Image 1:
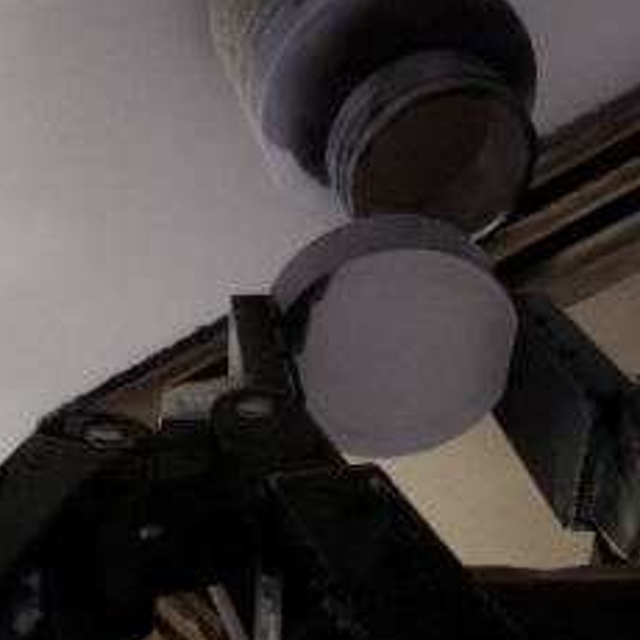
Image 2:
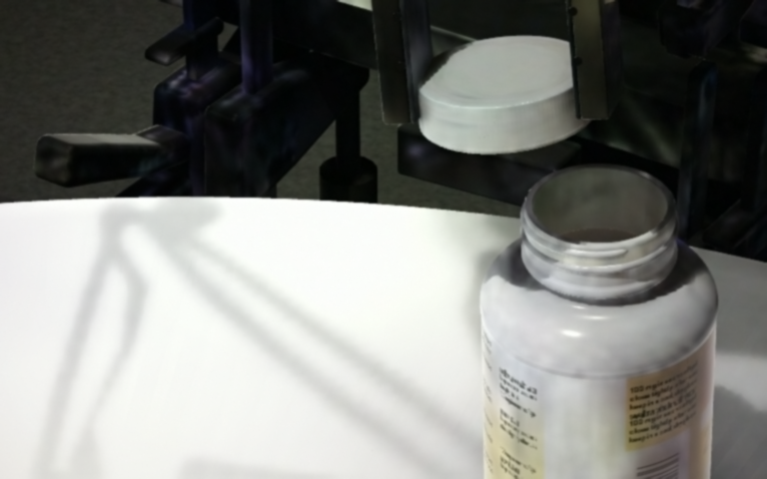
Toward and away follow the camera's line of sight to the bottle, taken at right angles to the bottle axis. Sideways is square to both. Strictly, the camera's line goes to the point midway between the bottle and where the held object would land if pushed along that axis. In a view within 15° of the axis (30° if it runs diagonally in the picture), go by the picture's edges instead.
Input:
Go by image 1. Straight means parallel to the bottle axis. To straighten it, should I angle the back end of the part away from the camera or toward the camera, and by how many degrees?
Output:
Away from the camera, 9 degrees
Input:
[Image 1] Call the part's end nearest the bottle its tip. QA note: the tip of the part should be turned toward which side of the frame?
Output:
Left
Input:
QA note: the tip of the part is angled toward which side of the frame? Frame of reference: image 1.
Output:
Right
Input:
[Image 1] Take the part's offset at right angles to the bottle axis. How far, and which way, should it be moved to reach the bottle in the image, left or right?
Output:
21.8 mm right
